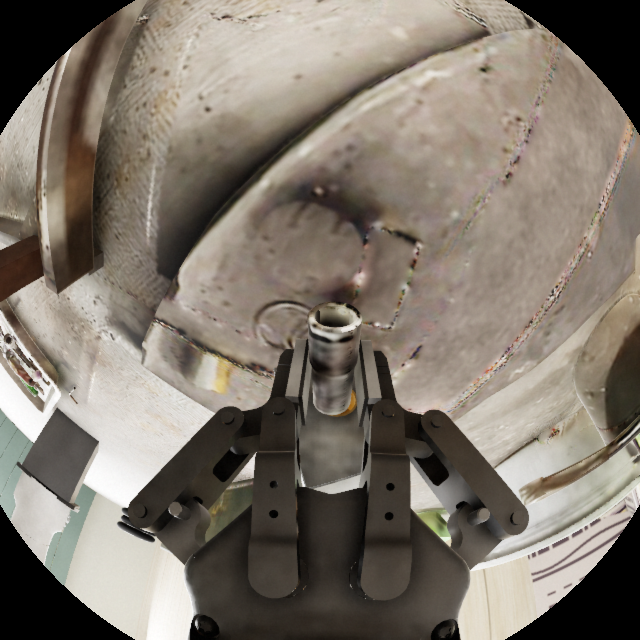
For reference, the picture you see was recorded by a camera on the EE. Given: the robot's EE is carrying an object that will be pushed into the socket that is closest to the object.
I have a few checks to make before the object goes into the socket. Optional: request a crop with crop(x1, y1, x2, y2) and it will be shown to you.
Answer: crop(260, 250, 440, 430)
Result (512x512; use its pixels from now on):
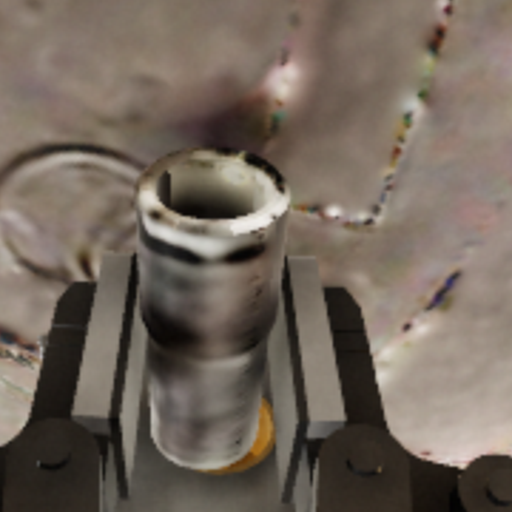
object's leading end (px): (204, 430)
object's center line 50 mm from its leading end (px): (211, 229)
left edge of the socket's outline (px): (165, 423)
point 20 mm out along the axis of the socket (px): (221, 359)
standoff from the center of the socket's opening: 4.6 mm
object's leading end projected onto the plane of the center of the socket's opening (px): (203, 444)
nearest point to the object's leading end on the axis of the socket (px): (219, 411)
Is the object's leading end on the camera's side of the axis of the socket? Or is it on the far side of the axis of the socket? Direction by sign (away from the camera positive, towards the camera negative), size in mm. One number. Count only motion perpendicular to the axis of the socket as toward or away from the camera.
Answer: -5.0
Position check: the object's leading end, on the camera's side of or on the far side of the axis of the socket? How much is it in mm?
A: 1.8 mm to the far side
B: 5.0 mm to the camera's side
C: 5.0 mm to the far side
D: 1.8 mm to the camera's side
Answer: B
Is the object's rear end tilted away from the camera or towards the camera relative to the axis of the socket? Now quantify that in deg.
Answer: towards, 1°
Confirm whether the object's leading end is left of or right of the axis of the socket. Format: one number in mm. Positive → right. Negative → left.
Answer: -2.9
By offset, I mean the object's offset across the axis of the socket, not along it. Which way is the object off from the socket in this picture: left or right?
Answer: left
